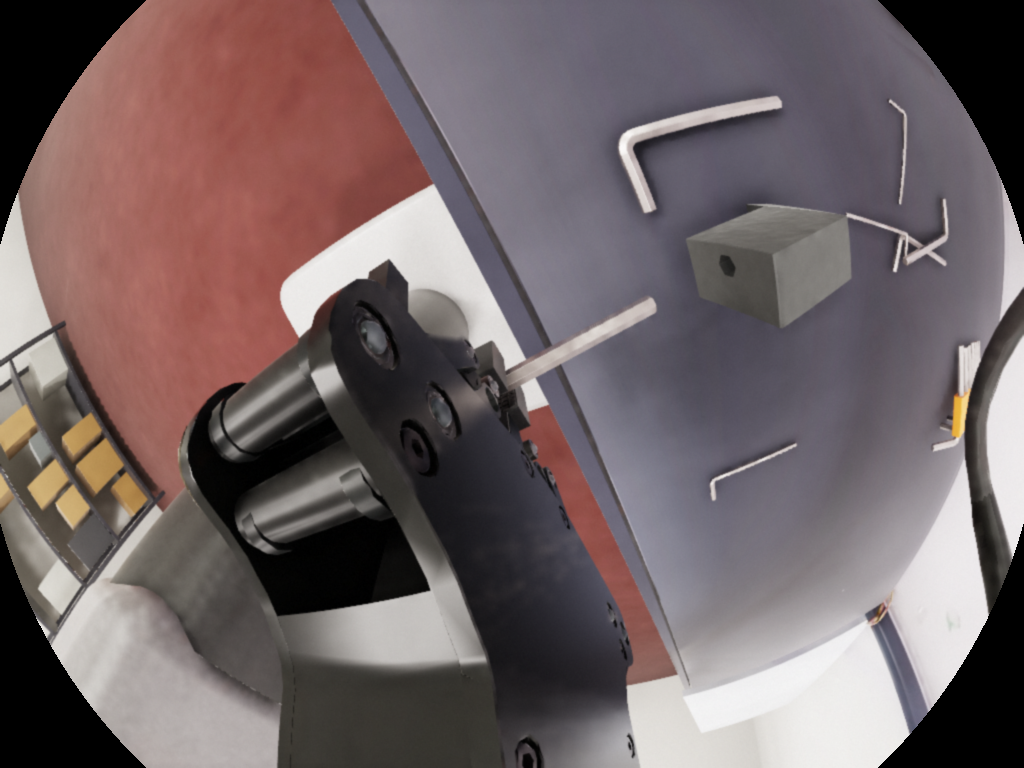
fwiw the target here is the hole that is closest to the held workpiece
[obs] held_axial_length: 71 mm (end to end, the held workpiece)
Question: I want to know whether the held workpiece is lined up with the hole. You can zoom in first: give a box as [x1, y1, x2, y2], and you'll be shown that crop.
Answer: [560, 210, 830, 480]
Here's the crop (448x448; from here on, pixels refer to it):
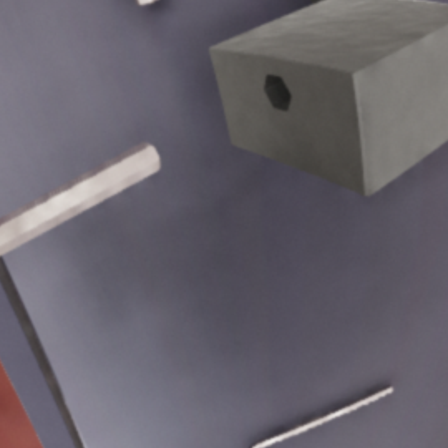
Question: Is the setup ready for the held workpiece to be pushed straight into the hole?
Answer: Not yet. Tilt the held workpiece's rear end 5° toward the viewer, pivoting on its leading end. Move the held workpiece 4.1 mm toward the viewer. Then guide it straight in.
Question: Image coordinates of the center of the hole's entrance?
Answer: (277, 92)
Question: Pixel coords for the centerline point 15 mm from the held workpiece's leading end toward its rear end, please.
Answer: (76, 195)
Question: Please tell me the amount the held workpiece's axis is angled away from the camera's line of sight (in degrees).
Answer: 69
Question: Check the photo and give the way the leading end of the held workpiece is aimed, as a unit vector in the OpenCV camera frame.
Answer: [0.88, -0.47, -0.08]
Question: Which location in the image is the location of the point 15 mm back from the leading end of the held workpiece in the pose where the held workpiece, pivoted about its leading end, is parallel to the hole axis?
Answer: (77, 192)
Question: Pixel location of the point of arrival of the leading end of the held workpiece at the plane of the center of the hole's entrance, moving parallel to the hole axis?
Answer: (265, 98)
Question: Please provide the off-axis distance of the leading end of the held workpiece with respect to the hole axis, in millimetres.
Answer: 4.1
